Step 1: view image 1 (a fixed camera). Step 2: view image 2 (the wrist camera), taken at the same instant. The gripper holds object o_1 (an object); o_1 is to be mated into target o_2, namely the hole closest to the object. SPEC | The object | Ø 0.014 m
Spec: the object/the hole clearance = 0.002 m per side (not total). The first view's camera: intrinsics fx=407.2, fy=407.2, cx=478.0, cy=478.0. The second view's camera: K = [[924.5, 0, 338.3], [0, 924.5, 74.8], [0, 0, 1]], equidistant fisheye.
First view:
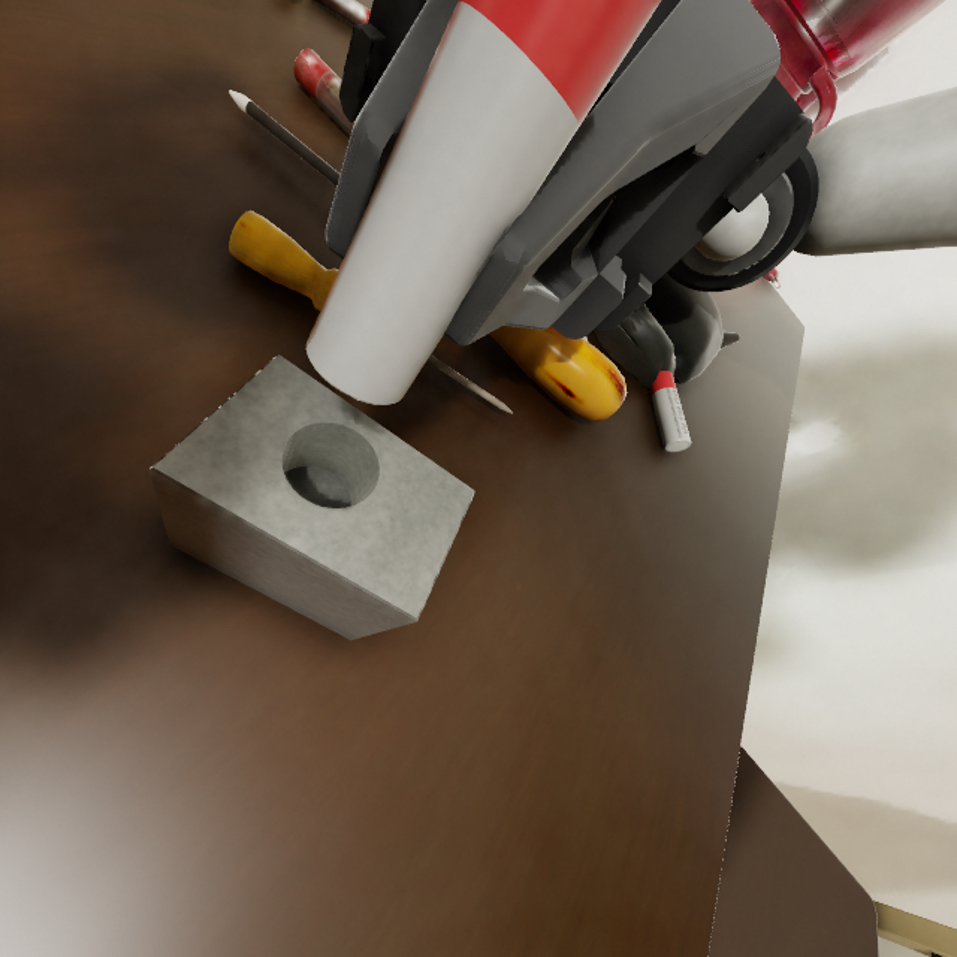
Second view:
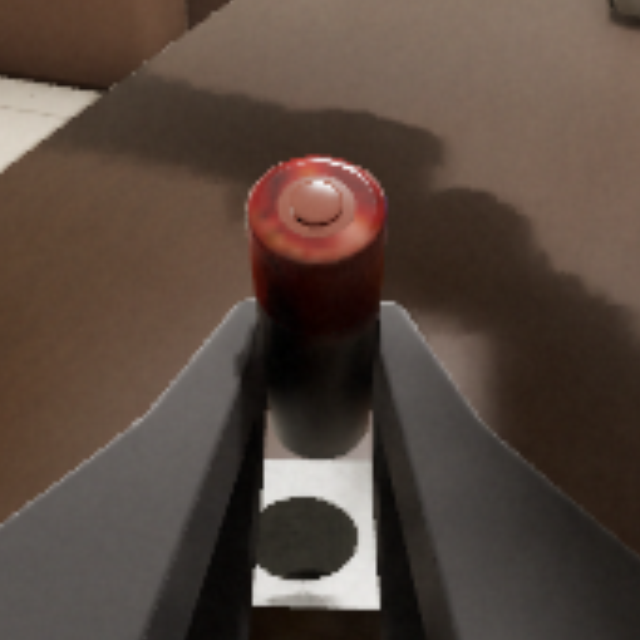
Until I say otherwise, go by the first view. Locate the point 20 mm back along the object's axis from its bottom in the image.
(431, 235)
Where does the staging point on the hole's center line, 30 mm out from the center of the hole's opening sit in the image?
(386, 373)
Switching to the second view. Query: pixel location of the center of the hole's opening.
(301, 537)
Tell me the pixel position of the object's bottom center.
(320, 417)
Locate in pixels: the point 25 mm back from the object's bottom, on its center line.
(318, 329)
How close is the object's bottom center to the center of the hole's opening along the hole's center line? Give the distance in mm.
27 mm
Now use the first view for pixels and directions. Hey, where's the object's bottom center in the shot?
(356, 372)
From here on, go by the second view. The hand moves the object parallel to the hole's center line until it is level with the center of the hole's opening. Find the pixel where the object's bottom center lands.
(323, 534)
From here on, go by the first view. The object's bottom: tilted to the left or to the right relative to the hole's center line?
left
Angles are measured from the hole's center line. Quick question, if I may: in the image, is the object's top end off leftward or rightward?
It is off 2° rightward.
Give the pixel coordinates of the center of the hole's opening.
(333, 463)
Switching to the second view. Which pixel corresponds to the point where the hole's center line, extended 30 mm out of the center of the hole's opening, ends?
(294, 405)
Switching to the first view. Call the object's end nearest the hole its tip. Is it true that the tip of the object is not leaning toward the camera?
No
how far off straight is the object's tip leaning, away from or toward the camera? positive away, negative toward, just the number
-21°
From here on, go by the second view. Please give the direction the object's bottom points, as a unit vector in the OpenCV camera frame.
[-0.01, 0.72, 0.69]
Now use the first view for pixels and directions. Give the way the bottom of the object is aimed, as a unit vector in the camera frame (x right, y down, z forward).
[-0.58, 0.63, 0.52]
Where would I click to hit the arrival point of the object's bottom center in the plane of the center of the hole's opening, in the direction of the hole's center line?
(315, 455)
